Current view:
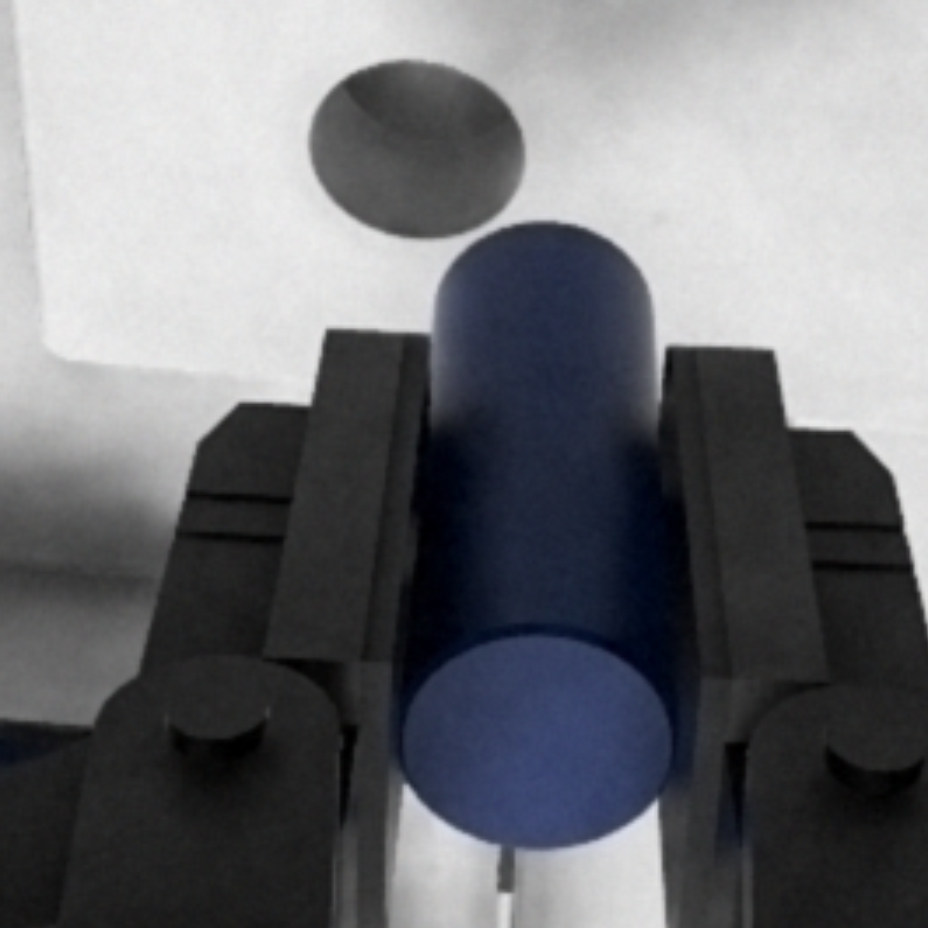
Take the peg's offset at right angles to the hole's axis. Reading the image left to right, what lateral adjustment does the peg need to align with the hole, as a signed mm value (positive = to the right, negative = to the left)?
-11.3 mm
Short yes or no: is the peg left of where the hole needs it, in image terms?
No
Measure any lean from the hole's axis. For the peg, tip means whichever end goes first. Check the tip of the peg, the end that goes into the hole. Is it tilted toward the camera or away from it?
Away from it
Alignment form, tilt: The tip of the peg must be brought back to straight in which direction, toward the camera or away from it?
The tip must be brought back 10° toward the camera.
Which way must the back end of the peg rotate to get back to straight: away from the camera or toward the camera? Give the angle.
Away from the camera, 10°
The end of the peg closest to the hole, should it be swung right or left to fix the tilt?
It should be swung right.
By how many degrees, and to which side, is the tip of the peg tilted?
2° to the left
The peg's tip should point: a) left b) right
b
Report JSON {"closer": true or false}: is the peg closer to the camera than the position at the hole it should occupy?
{"closer": false}
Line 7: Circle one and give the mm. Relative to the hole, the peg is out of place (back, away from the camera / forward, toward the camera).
Back, away from the camera, 1.1 mm
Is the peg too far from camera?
Yes
